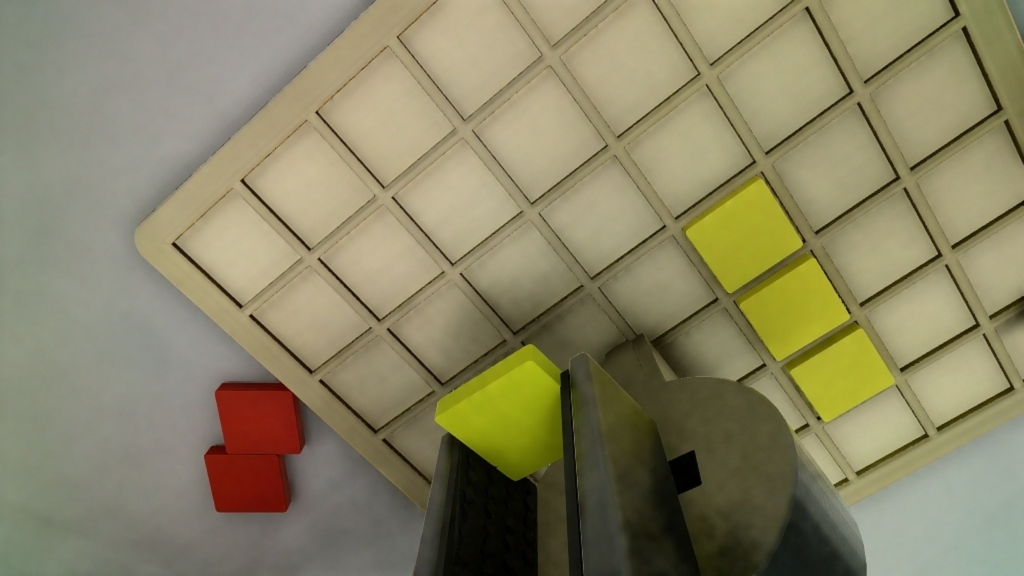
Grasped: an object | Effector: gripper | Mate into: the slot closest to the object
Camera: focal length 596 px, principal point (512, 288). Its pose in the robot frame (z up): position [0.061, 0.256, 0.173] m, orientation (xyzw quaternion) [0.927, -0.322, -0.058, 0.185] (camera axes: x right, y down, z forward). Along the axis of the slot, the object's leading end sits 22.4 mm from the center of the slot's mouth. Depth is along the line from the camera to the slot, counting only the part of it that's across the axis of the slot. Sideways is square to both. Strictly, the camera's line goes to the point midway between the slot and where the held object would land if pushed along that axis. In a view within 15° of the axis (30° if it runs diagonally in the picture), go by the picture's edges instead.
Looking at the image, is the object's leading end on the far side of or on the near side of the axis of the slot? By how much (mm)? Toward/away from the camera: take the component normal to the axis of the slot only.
near side, 1 mm
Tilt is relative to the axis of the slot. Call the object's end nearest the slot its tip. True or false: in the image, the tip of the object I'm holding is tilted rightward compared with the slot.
True
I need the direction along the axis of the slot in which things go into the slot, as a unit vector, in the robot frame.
[0.00, -1.00, 0.00]
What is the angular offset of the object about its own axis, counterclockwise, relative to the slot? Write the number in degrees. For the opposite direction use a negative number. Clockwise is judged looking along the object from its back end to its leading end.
-1
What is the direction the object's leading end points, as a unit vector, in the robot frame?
[0.05, -0.99, -0.15]
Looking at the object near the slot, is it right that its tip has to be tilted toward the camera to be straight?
Yes
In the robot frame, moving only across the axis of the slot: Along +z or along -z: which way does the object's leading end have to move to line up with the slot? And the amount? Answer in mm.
-z, 3 mm
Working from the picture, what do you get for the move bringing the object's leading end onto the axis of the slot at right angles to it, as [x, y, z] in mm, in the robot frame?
[5.2, 0.0, -3.0]
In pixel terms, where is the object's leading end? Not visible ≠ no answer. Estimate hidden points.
(560, 449)
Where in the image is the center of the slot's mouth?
(637, 493)
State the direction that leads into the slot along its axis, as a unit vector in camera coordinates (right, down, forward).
[0.62, 0.72, 0.31]
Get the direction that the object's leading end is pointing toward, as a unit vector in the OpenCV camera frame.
[0.65, 0.63, 0.43]
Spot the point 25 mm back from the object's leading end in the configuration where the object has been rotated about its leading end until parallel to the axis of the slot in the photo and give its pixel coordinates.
(485, 367)
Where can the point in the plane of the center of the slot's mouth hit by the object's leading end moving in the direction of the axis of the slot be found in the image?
(620, 514)
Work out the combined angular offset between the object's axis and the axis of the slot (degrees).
9°
